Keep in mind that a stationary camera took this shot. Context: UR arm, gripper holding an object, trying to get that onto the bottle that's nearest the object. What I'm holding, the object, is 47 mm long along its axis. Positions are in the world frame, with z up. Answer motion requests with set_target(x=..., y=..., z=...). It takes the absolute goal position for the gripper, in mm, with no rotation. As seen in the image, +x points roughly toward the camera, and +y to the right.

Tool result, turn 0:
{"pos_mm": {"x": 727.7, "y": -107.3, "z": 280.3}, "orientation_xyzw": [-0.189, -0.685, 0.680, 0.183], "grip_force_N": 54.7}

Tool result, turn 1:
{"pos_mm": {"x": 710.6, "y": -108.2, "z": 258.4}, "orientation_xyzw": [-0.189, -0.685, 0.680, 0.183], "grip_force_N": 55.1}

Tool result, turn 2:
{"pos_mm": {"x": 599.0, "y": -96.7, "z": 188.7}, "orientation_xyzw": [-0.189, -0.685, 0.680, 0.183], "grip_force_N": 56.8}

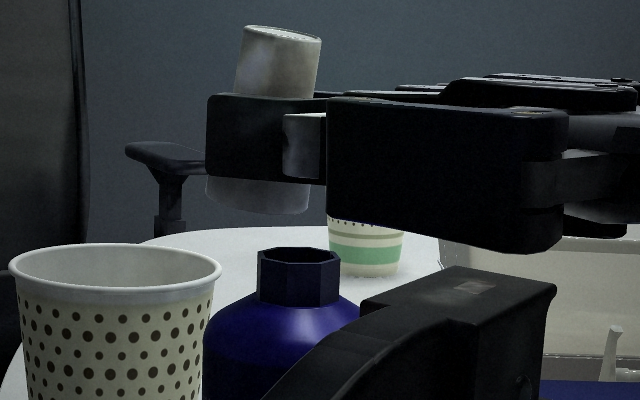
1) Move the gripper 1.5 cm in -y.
set_target(x=599.0, y=-111.7, z=188.7)
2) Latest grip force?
56.8 N
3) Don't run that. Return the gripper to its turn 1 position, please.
set_target(x=710.6, y=-108.2, z=258.4)
